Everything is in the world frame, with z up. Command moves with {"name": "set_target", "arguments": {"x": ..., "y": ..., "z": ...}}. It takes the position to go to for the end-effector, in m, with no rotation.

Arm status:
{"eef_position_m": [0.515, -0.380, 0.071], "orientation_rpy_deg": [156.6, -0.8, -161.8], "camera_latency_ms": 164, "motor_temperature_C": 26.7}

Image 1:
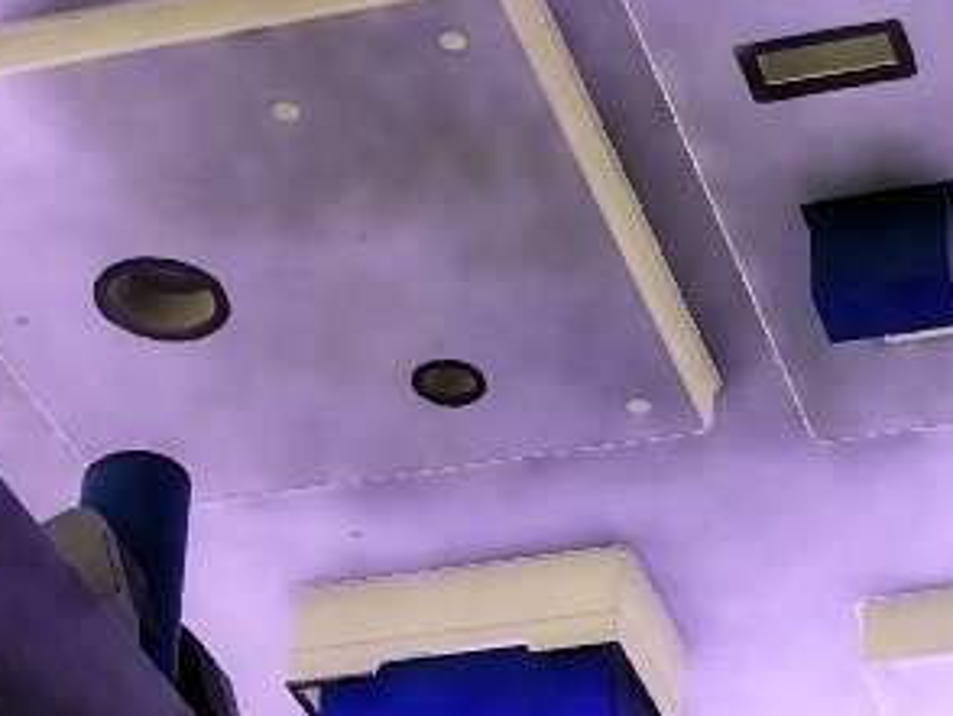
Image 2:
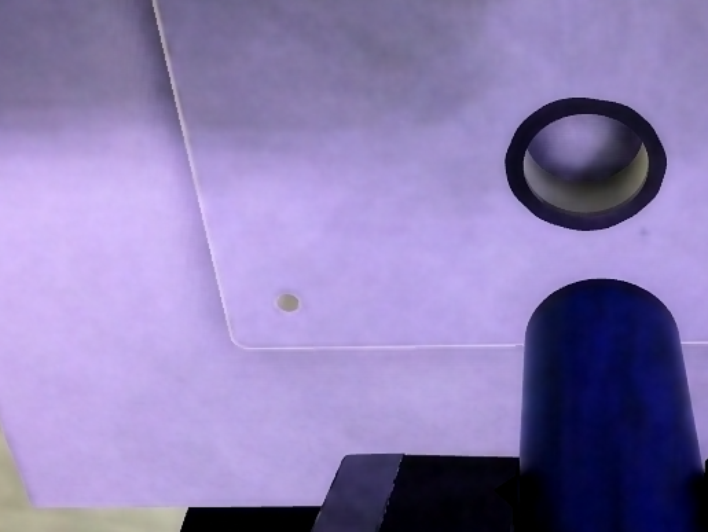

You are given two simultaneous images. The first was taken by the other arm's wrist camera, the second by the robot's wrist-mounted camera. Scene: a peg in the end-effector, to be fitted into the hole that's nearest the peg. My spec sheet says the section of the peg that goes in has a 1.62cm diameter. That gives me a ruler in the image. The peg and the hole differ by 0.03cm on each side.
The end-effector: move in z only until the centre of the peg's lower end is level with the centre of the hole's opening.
{"name": "set_target", "arguments": {"x": 0.515, "y": -0.380, "z": 0.036}}

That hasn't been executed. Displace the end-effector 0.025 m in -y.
{"name": "set_target", "arguments": {"x": 0.515, "y": -0.405, "z": 0.071}}
